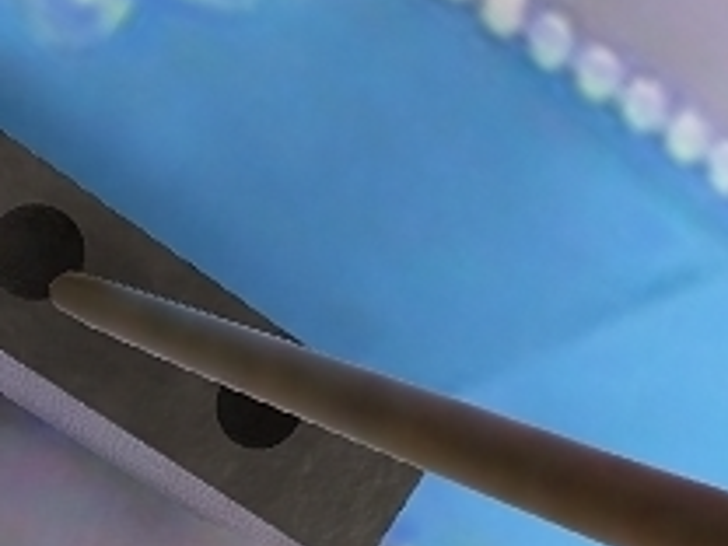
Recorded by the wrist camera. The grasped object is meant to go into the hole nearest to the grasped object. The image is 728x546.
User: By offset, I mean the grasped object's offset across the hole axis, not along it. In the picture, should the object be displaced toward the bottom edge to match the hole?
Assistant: No

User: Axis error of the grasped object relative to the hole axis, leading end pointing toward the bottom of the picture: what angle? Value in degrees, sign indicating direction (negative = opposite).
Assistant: -2.0

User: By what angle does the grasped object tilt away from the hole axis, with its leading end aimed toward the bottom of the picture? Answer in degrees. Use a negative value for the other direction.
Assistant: -2.0

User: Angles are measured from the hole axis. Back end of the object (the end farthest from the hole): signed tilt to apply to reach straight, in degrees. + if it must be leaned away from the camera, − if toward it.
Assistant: 2.4°
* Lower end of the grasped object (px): (64, 289)
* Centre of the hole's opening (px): (36, 252)
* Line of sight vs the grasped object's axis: 17.5 degrees
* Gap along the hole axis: 11.3 mm
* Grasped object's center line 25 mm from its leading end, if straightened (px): (154, 312)
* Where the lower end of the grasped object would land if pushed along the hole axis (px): (28, 280)
